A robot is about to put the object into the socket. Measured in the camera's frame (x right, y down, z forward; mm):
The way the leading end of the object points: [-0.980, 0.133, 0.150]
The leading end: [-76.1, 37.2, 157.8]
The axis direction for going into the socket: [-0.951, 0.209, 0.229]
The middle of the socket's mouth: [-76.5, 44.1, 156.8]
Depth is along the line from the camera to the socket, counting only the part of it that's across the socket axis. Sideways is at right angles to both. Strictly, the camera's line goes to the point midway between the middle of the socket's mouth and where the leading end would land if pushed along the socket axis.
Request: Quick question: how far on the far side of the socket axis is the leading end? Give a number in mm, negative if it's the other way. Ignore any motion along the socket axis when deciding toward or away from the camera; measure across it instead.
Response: 0.2

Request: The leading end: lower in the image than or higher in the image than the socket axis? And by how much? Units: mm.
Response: higher, 6.8 mm

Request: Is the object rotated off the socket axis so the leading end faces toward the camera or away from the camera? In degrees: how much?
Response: toward, 5°

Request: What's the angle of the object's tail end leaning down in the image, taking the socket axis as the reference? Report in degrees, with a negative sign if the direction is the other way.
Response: 4
